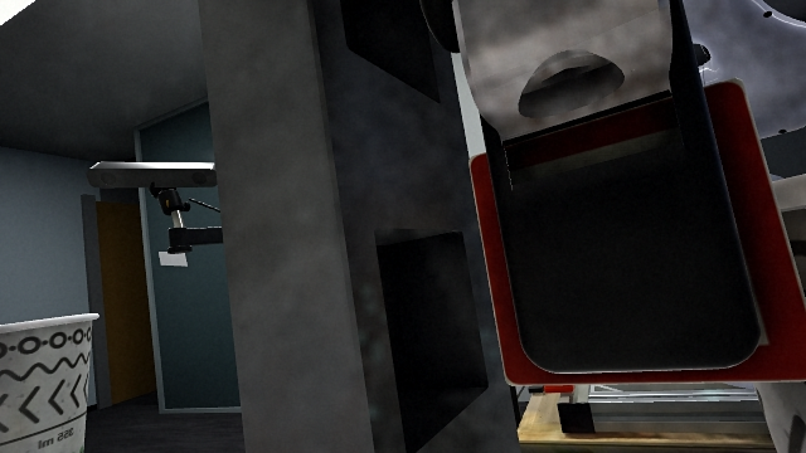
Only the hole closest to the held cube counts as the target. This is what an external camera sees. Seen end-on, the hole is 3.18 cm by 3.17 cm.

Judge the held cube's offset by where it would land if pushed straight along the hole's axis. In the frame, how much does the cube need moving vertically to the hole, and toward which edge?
7 mm, toward the bottom edge
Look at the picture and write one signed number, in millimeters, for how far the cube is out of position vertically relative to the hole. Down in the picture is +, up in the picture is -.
-7 mm
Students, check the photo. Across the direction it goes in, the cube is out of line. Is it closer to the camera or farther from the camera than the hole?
Farther
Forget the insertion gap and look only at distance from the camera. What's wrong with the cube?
Too far from the camera.
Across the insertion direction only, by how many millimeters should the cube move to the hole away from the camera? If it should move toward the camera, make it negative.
-2 mm
